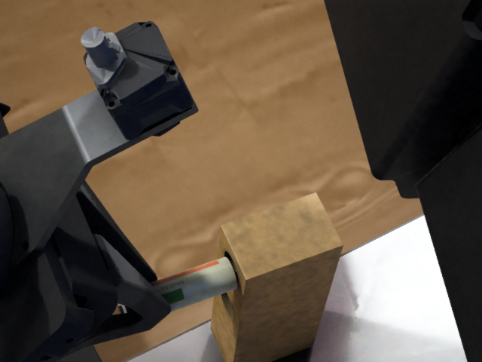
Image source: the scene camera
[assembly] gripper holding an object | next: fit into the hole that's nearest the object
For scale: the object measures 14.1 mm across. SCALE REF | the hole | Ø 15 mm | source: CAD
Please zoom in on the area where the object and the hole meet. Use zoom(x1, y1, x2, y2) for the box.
zoom(140, 232, 270, 362)
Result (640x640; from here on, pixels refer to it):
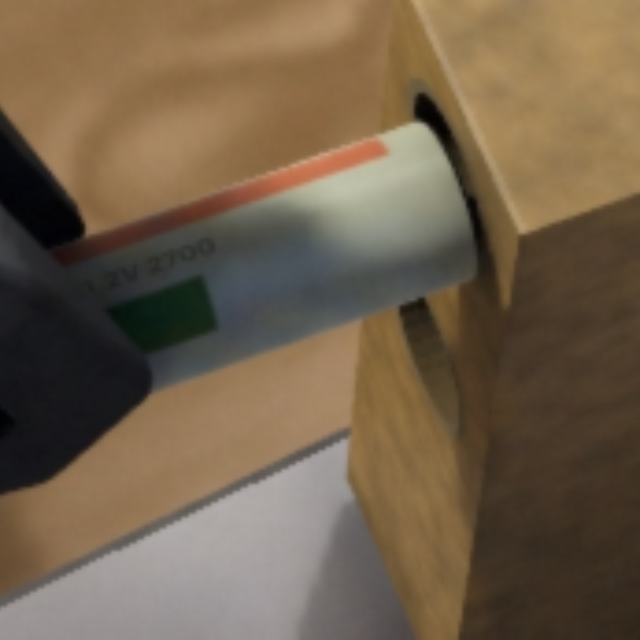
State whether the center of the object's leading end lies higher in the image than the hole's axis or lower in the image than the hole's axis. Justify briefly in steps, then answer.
Leading end at (452, 197), hole at (448, 176)
Gap along the axis ≈ 0.7 mm
Pushed straight in, it lands at (460, 195)
Its miss has a component of 21.9 px down in the image
Scale that way ≈ 11.78 px/mm
Offset = 21.9 / 11.78 = 1.9 mm
Final answer: Lower
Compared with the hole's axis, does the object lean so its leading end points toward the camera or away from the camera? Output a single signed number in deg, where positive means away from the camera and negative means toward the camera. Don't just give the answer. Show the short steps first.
If it were straight, the object would be seen about 77° from end-on
It's seen about 76° from end-on
Its rear end leans 77 - 76 = 1° toward the camera, so its leading end points away from the camera
Final answer: +1
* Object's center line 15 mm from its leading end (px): (289, 255)
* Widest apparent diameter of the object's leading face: 167 px
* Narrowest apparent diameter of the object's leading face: 39 px
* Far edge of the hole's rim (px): (430, 182)
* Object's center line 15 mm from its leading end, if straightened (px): (289, 255)
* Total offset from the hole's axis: 2.7 mm
